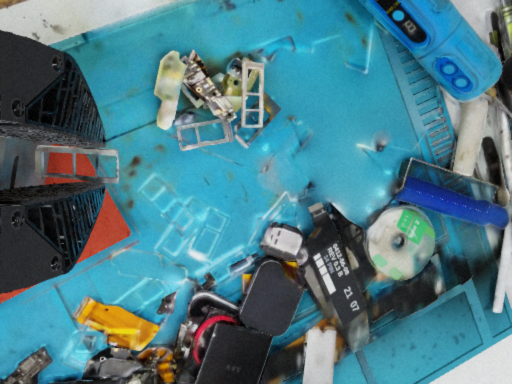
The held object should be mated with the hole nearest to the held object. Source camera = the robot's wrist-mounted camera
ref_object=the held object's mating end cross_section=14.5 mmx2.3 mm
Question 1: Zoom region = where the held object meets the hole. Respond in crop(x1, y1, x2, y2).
crop(0, 60, 190, 250)
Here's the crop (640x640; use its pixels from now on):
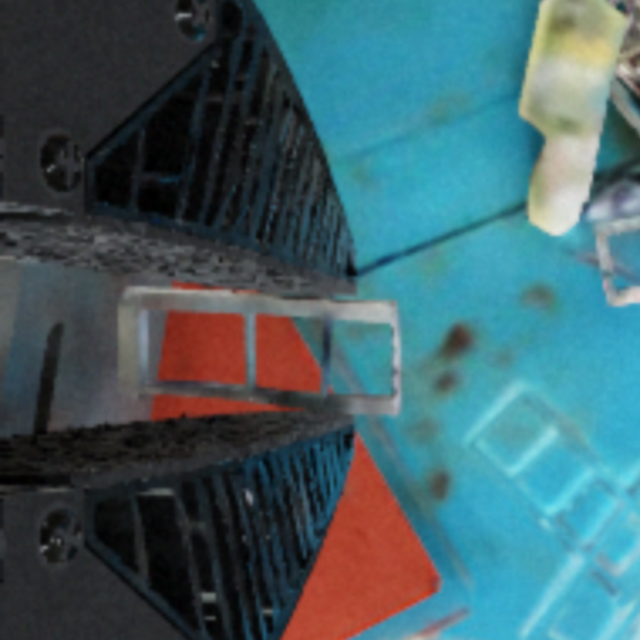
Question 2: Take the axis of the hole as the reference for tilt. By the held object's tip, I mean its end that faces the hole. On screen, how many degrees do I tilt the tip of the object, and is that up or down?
6°, up
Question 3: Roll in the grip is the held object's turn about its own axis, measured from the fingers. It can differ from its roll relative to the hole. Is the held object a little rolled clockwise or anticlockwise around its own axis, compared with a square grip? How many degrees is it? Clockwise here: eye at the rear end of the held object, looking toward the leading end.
Anticlockwise, 4°
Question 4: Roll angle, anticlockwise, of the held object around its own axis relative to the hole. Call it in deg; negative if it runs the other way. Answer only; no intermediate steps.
+2
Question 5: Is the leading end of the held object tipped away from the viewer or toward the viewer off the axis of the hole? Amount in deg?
Away, 18°
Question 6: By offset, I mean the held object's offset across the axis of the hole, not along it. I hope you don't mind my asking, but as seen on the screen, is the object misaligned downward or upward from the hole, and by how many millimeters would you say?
Upward, 8.7 mm
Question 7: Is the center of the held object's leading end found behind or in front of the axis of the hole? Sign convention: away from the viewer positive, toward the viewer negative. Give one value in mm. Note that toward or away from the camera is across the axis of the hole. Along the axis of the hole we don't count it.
+7.5
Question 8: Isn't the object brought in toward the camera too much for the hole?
No
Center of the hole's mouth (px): [45, 398]
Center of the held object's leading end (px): [121, 340]
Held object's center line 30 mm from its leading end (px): [350, 355]
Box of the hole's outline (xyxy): [26, 322, 63, 476]
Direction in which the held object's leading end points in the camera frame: [-1.00, -0.07, 0.07]
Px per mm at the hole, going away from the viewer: 2.2
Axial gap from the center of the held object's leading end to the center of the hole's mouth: 5.6 mm
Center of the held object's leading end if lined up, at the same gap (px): [94, 407]
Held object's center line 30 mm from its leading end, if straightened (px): [364, 382]
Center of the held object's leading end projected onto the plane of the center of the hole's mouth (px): [73, 332]
